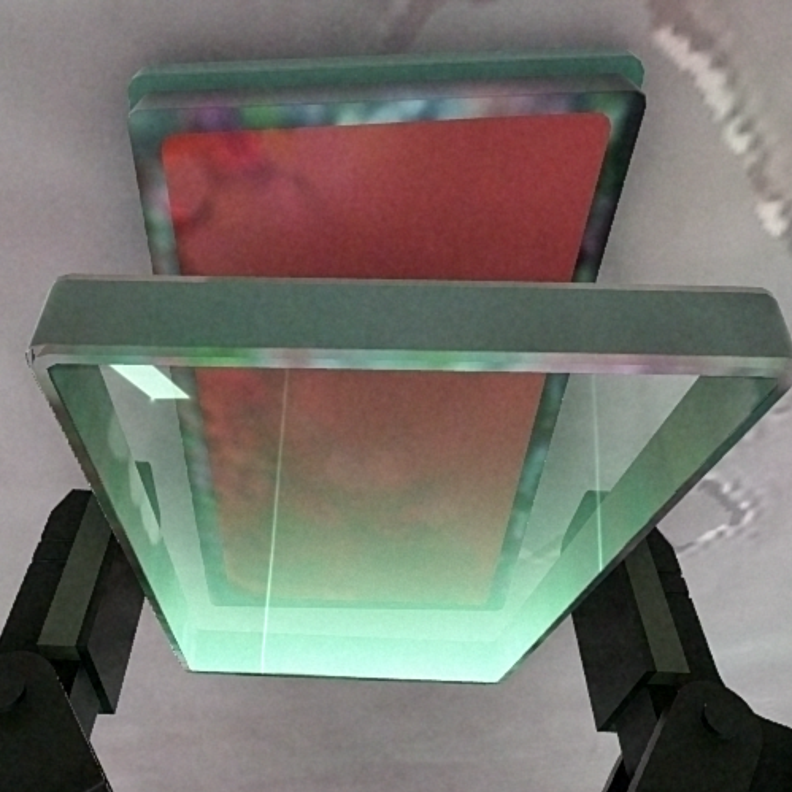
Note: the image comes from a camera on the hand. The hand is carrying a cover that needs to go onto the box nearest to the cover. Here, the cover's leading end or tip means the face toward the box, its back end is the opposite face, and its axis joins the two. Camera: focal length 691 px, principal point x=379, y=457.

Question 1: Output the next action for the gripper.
Tilt the cover's back end 16 deg to the near side, pivoting on its leading end. Roll it 3 deg counterclockwise, as seen from its back end. Shift the cover 6.5 mm to the near side. Then push it straight on.
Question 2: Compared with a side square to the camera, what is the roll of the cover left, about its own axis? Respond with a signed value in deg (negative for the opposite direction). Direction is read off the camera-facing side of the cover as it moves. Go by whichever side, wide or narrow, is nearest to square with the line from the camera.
-4
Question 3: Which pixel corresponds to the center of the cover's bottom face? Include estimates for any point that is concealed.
x=366, y=530
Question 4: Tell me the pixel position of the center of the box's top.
x=367, y=426
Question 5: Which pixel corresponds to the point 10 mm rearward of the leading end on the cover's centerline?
x=365, y=583
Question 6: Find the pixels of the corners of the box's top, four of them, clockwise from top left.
x=103, y=69, x=654, y=96, x=504, y=613, x=209, y=609
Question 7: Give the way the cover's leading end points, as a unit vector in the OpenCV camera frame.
[0.01, -0.85, 0.53]
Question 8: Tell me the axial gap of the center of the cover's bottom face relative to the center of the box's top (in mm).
21.7 mm
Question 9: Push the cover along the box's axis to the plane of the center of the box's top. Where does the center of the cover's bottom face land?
x=366, y=451
